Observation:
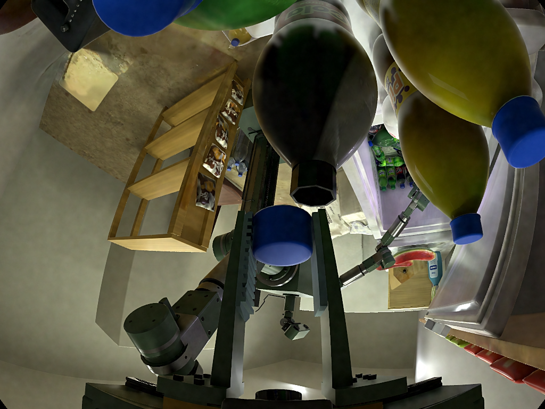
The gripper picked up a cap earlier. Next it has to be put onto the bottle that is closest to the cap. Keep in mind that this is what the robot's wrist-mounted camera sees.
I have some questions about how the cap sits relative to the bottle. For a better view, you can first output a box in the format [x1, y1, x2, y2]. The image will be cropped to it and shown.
[180, 120, 360, 300]
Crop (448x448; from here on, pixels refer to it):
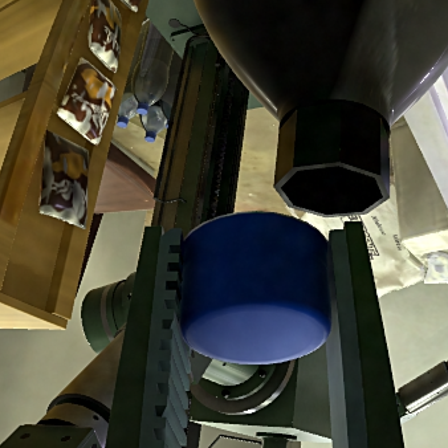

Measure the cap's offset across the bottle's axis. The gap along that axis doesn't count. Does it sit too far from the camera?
Yes.

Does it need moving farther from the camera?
No.

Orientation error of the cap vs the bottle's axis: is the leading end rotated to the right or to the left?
Left

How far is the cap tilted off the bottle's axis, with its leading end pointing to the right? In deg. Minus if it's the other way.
-6.6

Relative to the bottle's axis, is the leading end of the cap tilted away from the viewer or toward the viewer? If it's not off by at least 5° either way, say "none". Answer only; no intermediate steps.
Away

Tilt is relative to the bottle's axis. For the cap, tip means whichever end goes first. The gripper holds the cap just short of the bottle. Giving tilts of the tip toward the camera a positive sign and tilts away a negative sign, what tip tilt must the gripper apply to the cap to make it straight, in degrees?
+12.0°
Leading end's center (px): (254, 257)
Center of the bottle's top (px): (332, 192)
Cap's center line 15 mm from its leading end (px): (255, 322)
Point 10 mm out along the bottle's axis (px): (330, 235)
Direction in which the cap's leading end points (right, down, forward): [0.01, -0.79, 0.62]
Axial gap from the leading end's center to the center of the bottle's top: 15.5 mm
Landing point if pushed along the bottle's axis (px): (261, 192)
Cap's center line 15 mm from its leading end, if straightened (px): (246, 327)
